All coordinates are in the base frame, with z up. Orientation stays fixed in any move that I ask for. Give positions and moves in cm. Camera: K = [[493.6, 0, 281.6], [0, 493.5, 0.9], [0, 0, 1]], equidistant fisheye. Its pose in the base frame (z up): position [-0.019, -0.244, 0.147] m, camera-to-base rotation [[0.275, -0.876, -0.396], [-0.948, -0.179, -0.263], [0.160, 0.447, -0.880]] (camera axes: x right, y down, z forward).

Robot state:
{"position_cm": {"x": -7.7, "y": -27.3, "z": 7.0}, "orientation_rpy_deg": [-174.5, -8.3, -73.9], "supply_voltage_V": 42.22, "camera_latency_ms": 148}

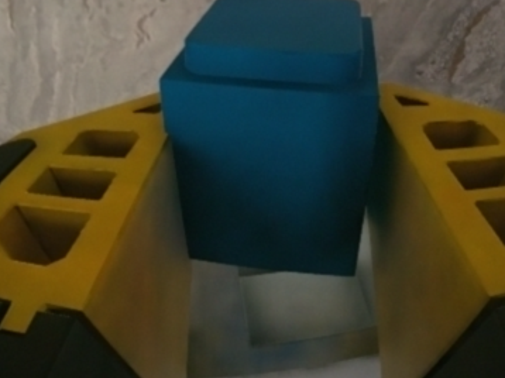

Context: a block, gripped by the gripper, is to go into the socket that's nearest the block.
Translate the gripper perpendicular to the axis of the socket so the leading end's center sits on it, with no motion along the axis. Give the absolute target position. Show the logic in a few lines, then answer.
Now at {"x": -7.7, "y": -27.3, "z": 7.0}
Move by {"x": 0.2, "y": -0.7, "z": 0.2}
x: -7.7 + 0.2 = -7.5
y: -27.3 - 0.7 = -28.0
z: 7.0 + 0.2 = 7.2
Answer: {"x": -7.5, "y": -28.0, "z": 7.2}

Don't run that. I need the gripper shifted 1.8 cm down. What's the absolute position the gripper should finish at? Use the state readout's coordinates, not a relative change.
{"x": -7.7, "y": -27.3, "z": 5.2}
